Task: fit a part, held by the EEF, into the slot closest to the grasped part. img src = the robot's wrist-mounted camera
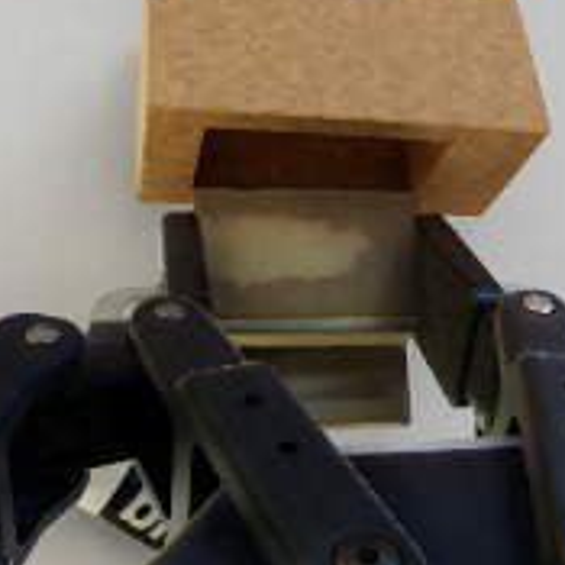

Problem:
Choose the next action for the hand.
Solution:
Swing the part's back end 5° toward the camera, pivoting on its leading end. Move the part 4.3 mm right and 9.4 mm toward the camera. Then push it straight in.
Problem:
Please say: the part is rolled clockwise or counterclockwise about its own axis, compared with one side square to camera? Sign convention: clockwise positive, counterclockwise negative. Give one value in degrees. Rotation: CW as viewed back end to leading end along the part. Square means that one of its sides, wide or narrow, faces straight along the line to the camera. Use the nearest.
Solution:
13
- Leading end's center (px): (299, 207)
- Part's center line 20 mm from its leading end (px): (306, 305)
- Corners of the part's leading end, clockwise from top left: (194, 184), (418, 188), (388, 226), (185, 224)
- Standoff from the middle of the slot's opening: 3.5 mm
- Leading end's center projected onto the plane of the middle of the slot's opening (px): (298, 191)
